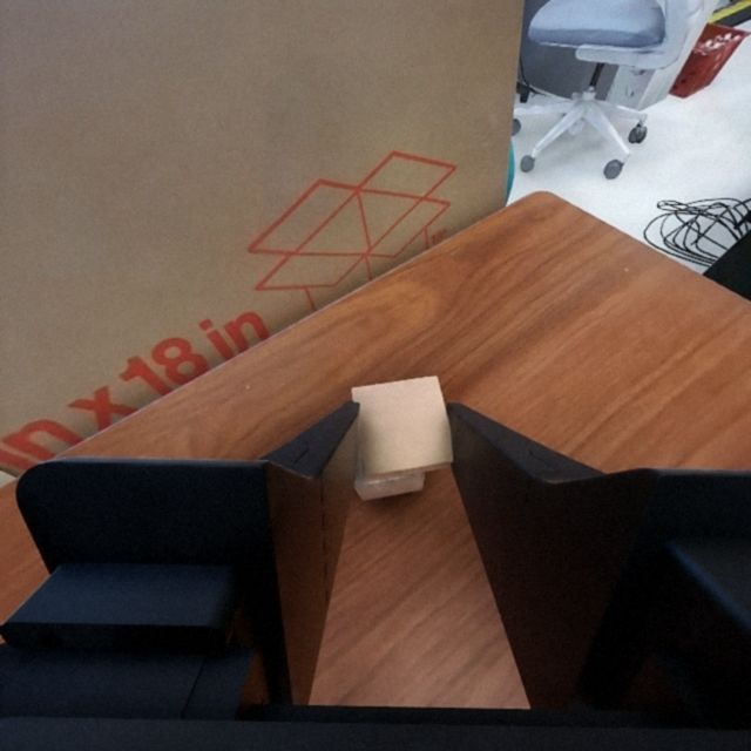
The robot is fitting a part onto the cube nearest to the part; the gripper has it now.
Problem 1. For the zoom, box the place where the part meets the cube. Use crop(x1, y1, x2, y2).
crop(320, 350, 530, 560)
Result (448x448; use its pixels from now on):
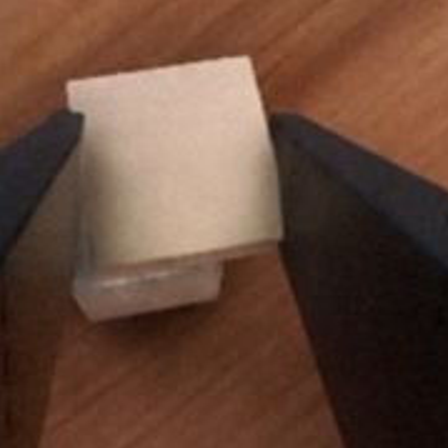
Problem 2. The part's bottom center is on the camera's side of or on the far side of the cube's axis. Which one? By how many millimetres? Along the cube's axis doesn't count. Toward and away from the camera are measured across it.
2.6 mm to the camera's side
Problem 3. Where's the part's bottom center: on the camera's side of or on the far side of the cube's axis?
Camera's side
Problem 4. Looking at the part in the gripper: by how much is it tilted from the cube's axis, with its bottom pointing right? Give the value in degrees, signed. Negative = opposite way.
-4
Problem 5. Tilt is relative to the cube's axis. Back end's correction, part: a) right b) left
b
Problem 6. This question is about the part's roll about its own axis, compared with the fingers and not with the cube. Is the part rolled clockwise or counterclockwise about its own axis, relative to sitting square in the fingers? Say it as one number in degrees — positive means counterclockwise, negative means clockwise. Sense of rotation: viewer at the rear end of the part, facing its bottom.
10
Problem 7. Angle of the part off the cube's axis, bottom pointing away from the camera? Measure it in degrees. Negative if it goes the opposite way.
7
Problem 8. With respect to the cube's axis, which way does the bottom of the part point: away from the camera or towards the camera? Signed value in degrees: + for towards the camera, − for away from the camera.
-7
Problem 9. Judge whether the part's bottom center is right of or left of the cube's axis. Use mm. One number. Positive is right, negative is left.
6.1
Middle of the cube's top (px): (135, 204)
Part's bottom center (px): (167, 180)
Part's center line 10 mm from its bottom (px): (173, 165)
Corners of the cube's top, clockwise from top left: (53, 146), (193, 123), (225, 268), (70, 294)
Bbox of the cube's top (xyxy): [53, 123, 225, 294]
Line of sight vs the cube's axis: 18°
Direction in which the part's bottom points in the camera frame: [-0.01, 0.39, 0.92]
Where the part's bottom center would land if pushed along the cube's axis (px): (168, 215)
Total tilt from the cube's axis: 8°
